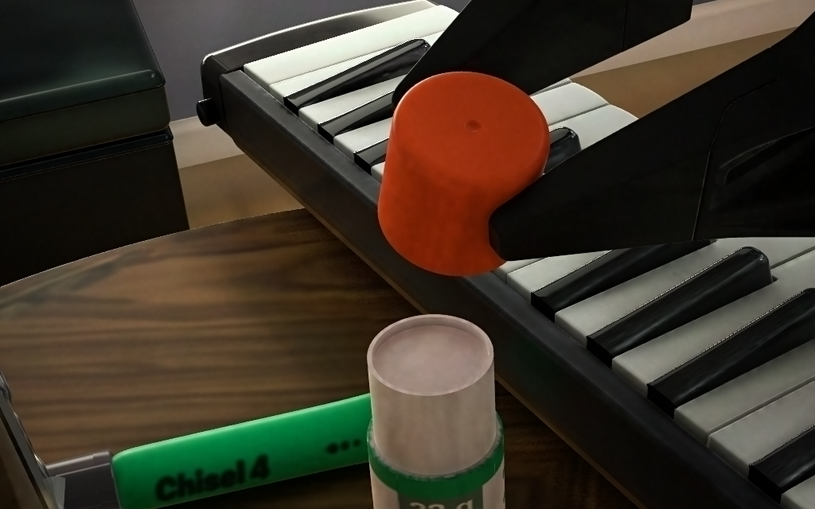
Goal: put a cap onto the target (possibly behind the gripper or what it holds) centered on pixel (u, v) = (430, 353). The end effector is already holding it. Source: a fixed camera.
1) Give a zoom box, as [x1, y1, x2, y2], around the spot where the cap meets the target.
[170, 0, 650, 480]
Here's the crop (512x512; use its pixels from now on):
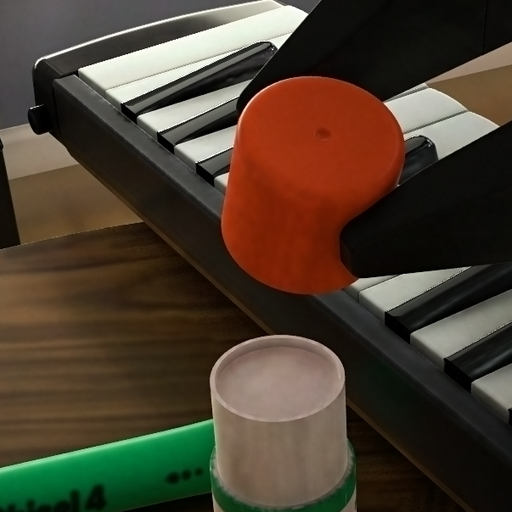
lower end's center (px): (301, 229)
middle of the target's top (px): (277, 376)
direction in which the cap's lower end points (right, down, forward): [-0.11, 0.59, 0.80]
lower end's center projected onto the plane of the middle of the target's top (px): (306, 358)
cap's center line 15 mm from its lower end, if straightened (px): (297, 149)
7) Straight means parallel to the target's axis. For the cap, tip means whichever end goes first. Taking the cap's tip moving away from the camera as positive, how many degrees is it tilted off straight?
18°
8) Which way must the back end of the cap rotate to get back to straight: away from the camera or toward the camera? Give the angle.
Away from the camera, 18°
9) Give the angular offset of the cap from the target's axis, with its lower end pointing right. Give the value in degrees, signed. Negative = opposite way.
-9
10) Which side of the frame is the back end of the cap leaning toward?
Right
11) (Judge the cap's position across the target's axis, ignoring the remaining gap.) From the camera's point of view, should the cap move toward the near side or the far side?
Toward the near side.
